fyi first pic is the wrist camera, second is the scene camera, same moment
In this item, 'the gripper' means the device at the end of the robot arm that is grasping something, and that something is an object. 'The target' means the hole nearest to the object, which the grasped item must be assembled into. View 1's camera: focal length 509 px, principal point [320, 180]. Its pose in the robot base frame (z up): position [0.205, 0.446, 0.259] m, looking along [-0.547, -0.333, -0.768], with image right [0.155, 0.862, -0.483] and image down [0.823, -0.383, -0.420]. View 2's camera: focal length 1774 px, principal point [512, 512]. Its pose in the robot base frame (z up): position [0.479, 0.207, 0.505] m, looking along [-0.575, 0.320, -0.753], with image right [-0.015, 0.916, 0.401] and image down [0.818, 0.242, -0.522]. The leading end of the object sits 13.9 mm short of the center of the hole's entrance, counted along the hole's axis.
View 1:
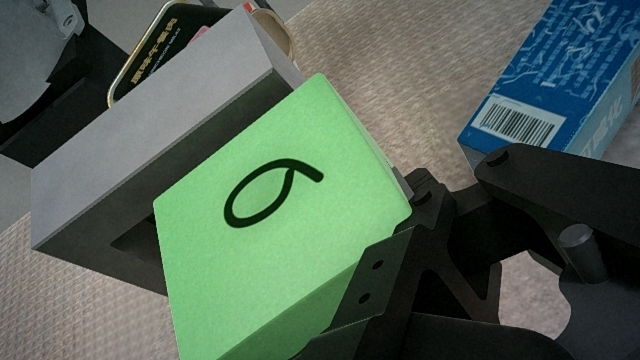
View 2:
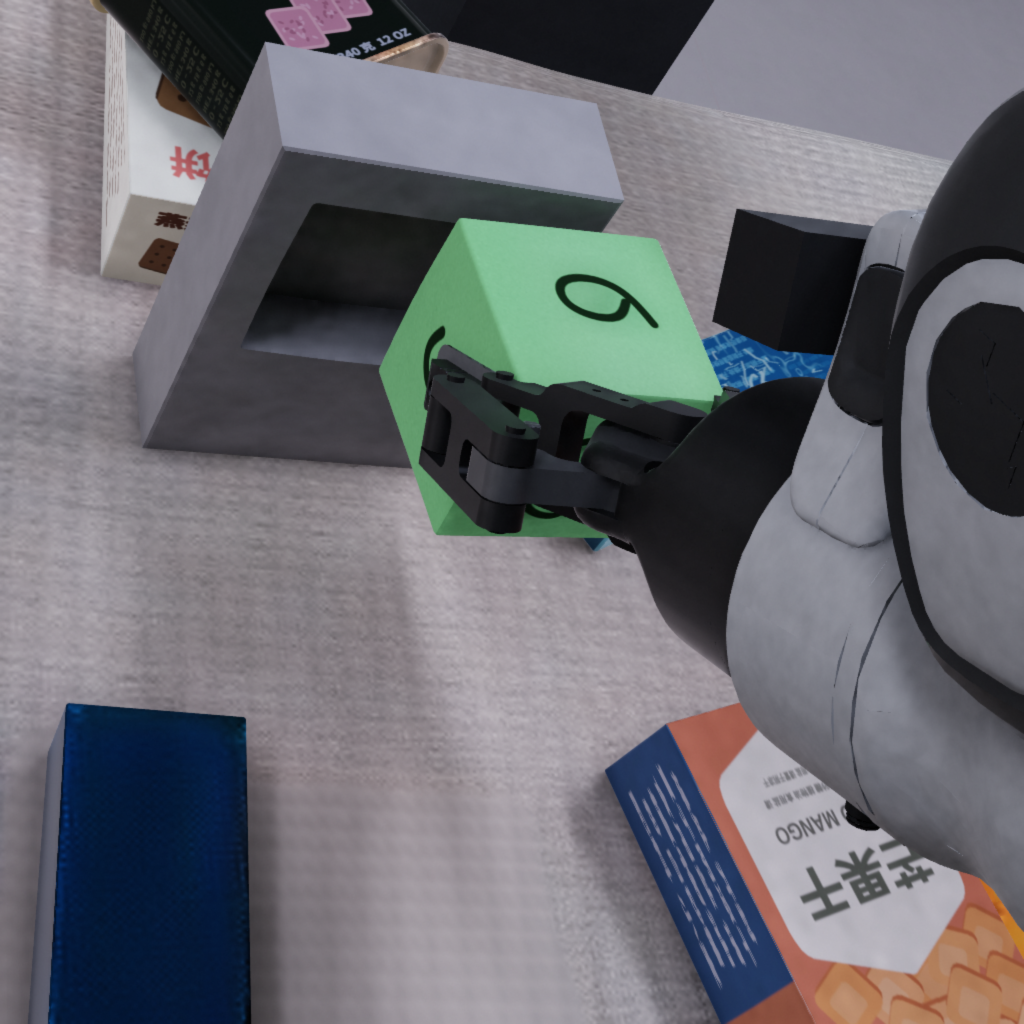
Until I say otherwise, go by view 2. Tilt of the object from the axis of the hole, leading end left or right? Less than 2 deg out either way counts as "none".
left
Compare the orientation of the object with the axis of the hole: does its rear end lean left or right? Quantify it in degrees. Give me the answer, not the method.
5 deg right
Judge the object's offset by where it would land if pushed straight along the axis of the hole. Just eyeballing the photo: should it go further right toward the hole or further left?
It should go further left.
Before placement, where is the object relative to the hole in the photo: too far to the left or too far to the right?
It's too far to the right.
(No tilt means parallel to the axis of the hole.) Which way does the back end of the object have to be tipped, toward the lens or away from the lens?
Away from the lens
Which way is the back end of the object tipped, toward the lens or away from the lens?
Toward the lens
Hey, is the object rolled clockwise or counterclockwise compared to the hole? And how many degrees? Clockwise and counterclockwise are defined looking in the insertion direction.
1 deg clockwise
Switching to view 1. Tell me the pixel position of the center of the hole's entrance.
[239, 227]
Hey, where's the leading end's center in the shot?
[289, 188]
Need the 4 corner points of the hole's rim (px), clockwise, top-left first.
[106, 246], [259, 134], [348, 212], [224, 294]
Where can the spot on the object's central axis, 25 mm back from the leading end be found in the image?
[310, 237]
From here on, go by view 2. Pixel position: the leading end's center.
[514, 304]
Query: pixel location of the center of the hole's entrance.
[385, 293]
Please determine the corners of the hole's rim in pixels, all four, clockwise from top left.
[310, 201], [539, 235], [448, 372], [236, 350]
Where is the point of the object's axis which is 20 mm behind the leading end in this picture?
[532, 351]
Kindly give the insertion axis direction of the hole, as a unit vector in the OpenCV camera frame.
[-0.19, -0.85, 0.49]
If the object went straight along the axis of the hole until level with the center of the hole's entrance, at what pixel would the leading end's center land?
[506, 269]
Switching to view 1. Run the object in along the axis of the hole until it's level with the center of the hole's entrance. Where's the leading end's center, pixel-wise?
[278, 162]
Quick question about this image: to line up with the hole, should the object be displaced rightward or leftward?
It should be displaced leftward.
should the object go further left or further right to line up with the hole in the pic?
further left
